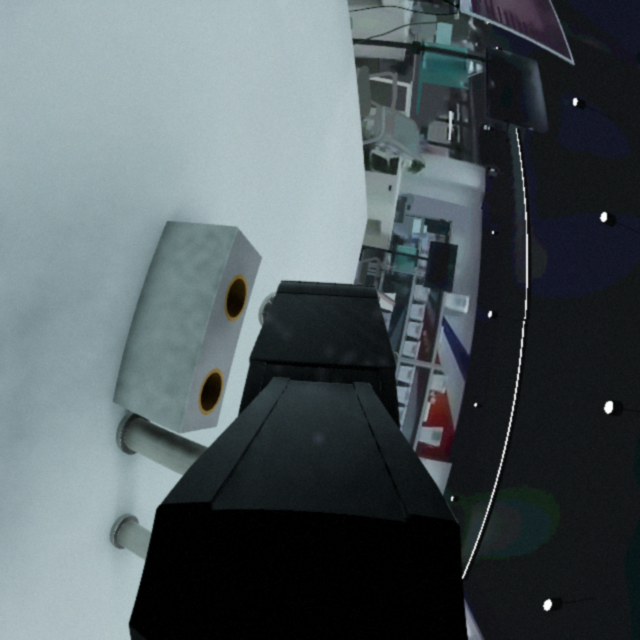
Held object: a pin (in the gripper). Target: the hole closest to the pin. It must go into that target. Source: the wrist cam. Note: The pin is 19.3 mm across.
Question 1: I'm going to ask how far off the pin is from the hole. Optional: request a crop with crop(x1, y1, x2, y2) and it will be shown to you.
crop(170, 230, 300, 360)
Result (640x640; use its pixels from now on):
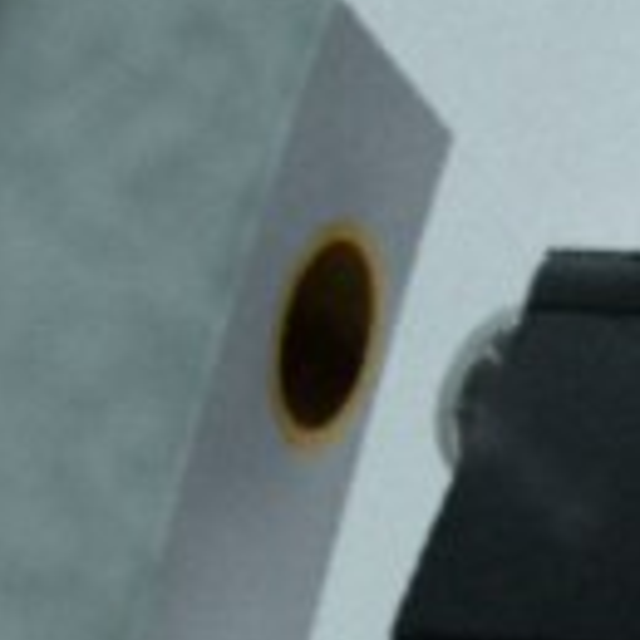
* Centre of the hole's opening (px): [328, 335]
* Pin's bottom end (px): [512, 396]
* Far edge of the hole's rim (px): [368, 344]
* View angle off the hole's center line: 63°
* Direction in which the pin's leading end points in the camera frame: [-0.73, -0.35, 0.59]
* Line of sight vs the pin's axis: 46°
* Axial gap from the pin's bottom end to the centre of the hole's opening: 24.3 mm
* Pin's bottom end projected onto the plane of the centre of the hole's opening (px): [293, 351]
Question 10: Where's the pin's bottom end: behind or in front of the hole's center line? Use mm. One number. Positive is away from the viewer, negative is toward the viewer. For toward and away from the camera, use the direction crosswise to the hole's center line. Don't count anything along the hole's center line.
-7.1
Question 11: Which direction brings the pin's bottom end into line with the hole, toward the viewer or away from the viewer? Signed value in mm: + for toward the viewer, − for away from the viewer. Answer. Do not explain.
-7.1
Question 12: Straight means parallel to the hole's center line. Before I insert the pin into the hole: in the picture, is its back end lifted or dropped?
Dropped
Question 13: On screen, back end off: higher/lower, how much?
Lower, 11°
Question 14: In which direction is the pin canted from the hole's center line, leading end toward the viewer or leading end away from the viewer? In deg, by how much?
Away, 26°
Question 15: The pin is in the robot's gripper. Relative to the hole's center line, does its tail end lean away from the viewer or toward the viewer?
Toward
